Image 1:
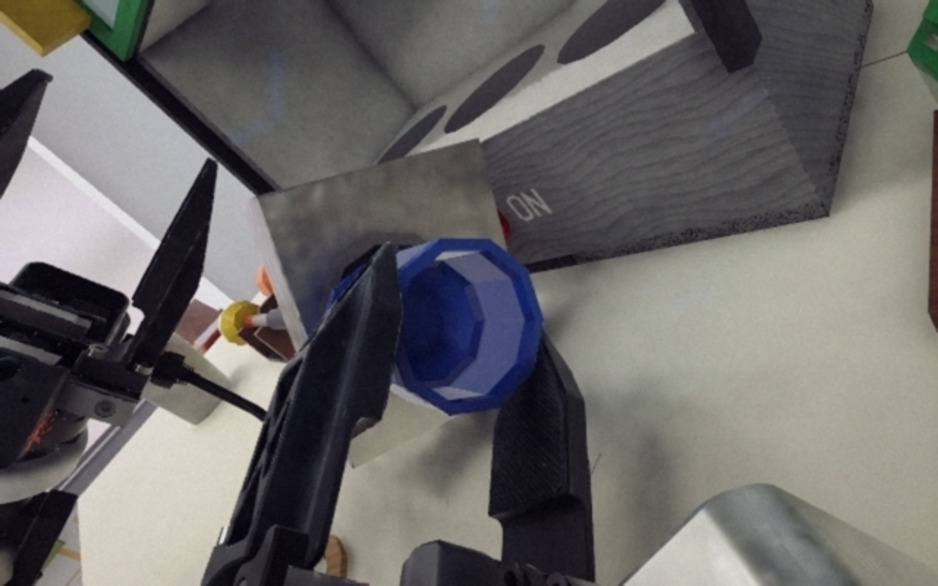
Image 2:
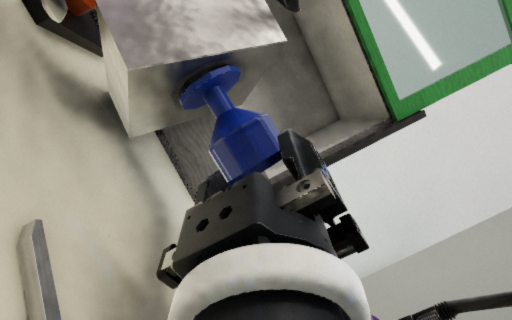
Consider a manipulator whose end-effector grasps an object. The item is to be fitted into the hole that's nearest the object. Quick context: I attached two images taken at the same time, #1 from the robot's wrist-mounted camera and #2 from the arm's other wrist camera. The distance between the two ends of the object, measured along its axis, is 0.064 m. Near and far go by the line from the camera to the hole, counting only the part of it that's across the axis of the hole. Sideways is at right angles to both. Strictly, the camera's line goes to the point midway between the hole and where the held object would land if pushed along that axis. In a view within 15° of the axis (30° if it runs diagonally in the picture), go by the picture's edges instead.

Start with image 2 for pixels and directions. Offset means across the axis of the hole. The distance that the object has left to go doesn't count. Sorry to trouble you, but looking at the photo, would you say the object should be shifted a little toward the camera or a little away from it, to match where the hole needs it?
away
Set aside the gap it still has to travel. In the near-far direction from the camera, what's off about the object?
It's too near the camera.
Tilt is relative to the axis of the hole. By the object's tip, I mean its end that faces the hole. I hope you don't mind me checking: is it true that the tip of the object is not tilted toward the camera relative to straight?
No
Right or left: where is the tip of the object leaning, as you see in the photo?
left
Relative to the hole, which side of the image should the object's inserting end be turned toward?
Right
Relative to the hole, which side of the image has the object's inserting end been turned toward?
Left
